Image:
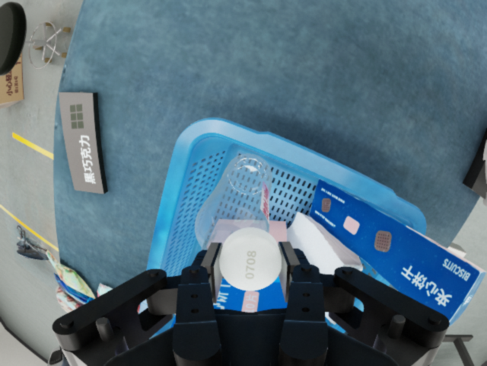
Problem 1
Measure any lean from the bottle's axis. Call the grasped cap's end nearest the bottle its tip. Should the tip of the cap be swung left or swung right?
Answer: It should be swung right.
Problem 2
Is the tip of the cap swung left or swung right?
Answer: It's swung left.
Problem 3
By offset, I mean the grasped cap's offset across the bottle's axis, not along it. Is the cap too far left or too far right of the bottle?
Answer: right
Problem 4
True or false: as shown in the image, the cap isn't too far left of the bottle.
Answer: True
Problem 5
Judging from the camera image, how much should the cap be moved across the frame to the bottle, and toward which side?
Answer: 17.0 mm toward the left
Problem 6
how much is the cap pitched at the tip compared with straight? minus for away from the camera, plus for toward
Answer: -15.0°
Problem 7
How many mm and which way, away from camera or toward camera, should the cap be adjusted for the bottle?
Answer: 12.9 mm away from the camera.
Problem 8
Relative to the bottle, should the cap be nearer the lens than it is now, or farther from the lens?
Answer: Farther
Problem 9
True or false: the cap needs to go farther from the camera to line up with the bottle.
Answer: True
